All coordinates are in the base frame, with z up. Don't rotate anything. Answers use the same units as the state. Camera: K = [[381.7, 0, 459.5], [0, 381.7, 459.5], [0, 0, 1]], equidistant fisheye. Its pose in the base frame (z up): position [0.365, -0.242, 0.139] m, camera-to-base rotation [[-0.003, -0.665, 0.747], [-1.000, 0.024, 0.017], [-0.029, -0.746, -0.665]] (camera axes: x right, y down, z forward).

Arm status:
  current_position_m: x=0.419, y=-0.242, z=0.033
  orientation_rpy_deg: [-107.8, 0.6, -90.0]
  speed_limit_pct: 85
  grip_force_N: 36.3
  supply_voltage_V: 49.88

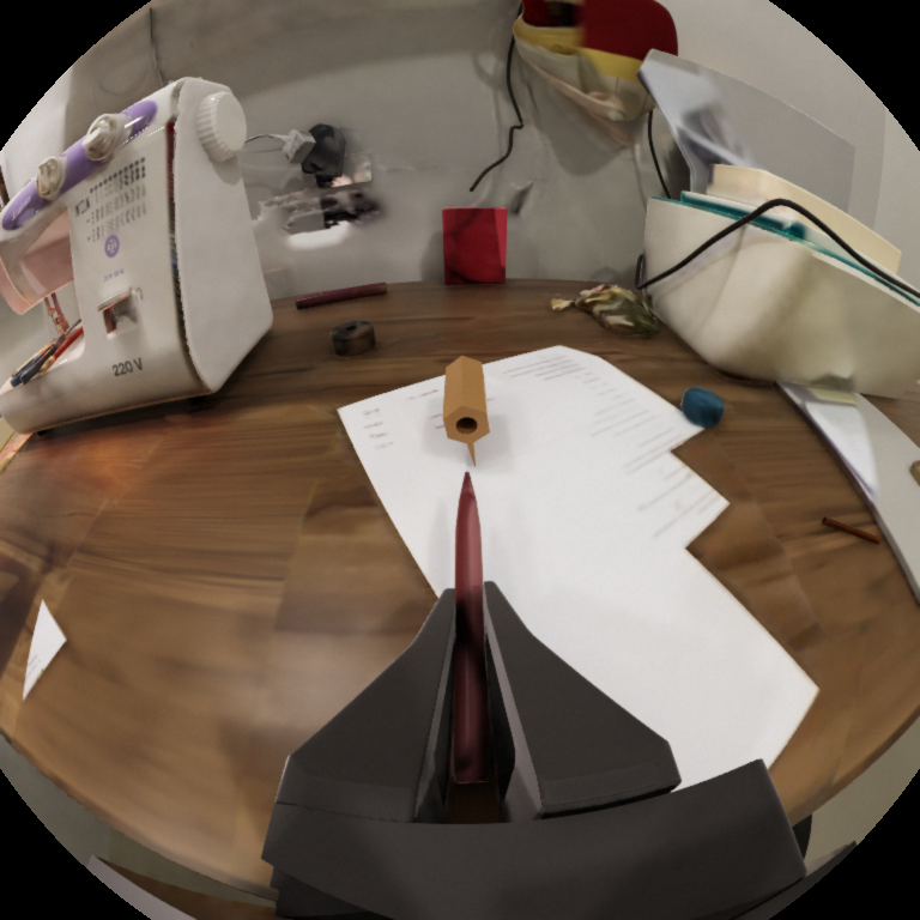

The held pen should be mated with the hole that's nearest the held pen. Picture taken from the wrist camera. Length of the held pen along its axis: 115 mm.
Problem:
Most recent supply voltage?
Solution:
49.88 V
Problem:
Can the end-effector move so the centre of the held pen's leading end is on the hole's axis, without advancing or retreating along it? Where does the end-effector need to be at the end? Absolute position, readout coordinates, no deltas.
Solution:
x=0.419, y=-0.242, z=0.033
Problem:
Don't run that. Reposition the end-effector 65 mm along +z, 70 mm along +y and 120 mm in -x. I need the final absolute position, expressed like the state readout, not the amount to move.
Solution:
x=0.299, y=-0.172, z=0.098
